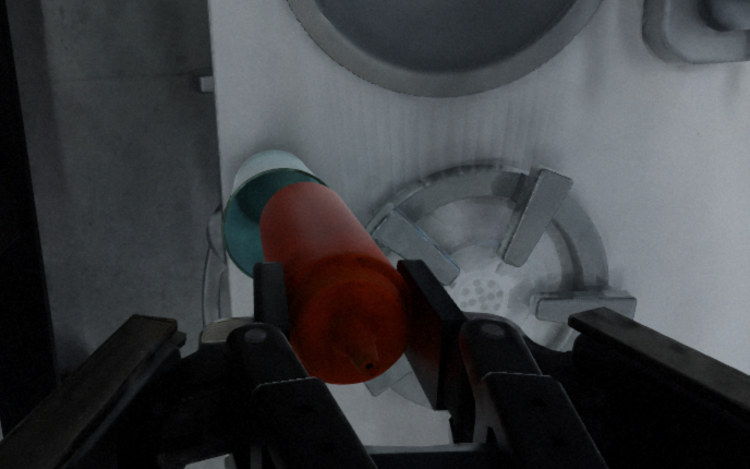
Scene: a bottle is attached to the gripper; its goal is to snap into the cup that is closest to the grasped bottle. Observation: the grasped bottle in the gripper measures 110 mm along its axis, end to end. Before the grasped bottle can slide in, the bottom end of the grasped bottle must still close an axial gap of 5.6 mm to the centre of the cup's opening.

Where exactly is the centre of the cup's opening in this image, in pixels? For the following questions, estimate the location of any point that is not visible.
[283, 228]
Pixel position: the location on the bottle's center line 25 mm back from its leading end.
[313, 246]
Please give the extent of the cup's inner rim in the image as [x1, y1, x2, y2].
[224, 171, 341, 282]
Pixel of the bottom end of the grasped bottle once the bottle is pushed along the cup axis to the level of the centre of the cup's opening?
[303, 221]
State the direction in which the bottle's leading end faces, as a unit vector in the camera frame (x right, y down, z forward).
[-0.06, -0.23, 0.97]
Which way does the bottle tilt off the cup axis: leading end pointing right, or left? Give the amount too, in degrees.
left, 1°
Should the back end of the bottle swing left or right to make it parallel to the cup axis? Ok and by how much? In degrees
left, 1°
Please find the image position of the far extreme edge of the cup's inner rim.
[299, 281]
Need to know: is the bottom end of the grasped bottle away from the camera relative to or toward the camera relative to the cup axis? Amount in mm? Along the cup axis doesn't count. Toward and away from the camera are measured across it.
toward, 0.5 mm
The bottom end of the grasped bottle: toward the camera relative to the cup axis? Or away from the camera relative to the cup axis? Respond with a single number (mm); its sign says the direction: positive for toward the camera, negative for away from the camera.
0.5
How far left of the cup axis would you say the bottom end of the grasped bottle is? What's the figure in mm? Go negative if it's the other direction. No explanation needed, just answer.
-8.2
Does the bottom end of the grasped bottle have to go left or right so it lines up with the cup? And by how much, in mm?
left, 8.2 mm
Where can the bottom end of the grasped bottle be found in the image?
[304, 225]
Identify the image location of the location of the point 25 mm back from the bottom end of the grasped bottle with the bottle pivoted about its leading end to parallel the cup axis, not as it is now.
[312, 246]
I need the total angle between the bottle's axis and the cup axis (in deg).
1°
